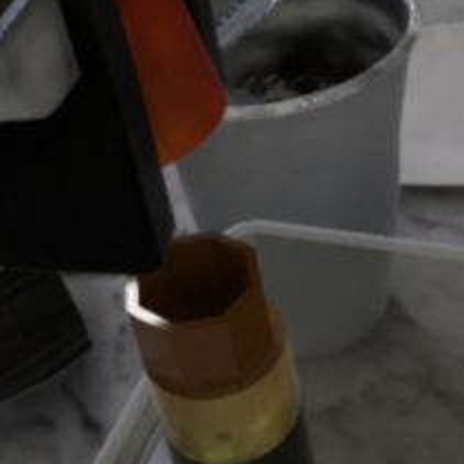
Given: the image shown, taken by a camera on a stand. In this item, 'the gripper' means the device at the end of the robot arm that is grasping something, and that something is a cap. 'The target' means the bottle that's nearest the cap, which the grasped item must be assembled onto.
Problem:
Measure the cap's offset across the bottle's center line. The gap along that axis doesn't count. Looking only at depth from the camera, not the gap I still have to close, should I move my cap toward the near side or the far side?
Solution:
Toward the near side.
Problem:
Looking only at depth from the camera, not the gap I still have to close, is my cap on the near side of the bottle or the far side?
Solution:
It's on the far side.
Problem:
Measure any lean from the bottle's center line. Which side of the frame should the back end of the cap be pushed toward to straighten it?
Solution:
Right
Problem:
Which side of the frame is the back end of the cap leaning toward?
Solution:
Left
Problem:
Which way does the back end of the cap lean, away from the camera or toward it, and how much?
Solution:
Away from the camera, 3.5 degrees.
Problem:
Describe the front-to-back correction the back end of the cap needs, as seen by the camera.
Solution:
Leaning toward the camera
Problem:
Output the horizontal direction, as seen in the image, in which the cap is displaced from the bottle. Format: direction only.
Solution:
left
